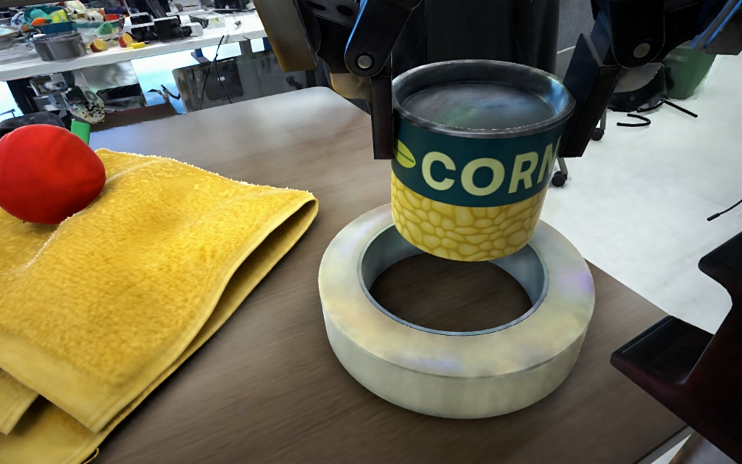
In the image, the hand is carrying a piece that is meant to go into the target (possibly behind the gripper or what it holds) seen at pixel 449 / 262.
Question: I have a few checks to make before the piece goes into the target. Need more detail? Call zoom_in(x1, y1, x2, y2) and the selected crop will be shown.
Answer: zoom_in(180, 40, 590, 450)
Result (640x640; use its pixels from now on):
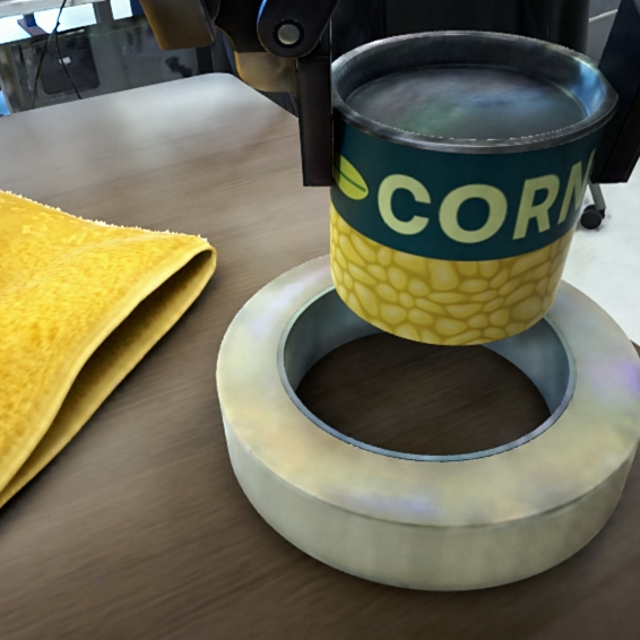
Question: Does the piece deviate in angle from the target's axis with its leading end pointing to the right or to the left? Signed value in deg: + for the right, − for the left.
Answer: -2
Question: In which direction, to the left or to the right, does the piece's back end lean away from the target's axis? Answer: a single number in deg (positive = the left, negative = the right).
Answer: -2
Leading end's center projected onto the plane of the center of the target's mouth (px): (438, 304)
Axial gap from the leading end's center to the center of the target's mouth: 13 mm
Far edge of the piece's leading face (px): (445, 209)
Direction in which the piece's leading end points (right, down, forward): [0.04, 0.76, 0.65]
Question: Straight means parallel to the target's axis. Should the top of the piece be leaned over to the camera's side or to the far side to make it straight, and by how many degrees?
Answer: To the far side, 4 degrees.
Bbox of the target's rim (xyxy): [283, 271, 569, 456]
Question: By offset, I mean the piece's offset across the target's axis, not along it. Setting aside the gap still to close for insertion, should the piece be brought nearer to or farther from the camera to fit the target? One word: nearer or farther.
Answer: nearer
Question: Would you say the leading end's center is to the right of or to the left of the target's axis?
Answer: Right
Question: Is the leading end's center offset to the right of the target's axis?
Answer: Yes
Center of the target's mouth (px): (421, 347)
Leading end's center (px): (441, 269)
